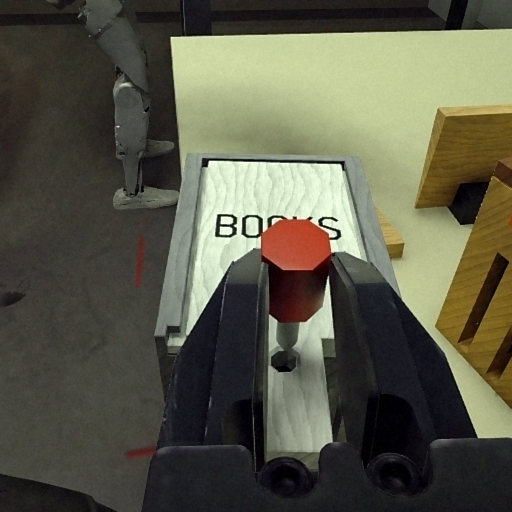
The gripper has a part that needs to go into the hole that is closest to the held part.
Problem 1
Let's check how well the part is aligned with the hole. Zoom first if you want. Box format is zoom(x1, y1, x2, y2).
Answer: zoom(200, 240, 370, 410)
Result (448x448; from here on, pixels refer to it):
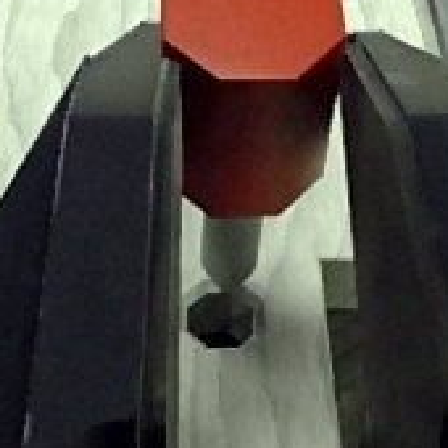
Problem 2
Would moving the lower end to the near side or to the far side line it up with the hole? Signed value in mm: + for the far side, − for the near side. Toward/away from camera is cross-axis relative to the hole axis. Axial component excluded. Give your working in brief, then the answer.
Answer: Lower end at (226,278), hole at (221,314)
Gap along the axis ≈ 1.8 mm
Pushed straight in, it lands at (225,289)
Its miss has a component of 25.4 px to the far side
Scale that way ≈ 7.55 px/mm
Offset = 25.4 / 7.55 = 3.4 mm
So: -3.4
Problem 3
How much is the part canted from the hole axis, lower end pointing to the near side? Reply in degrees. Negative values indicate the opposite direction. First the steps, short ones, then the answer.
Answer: Lower end at (226,278)
30 mm back along its center line: (243,105)
If it were straight, that would be at (248,69)
The difference has a component of 33.3 px to the near side
At about 7.55 px/mm, that's 33.3 / 7.55 = 4.4 mm
Its back end leans asin(4.4 / 30) = 8° that way, so its lower end points to the far side
So: -8
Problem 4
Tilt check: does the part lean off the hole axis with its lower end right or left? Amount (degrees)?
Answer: 0 degrees
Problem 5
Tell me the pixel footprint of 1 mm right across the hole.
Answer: 9.6
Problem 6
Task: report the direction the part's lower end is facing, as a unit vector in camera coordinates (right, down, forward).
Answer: [-0.01, 0.65, 0.76]
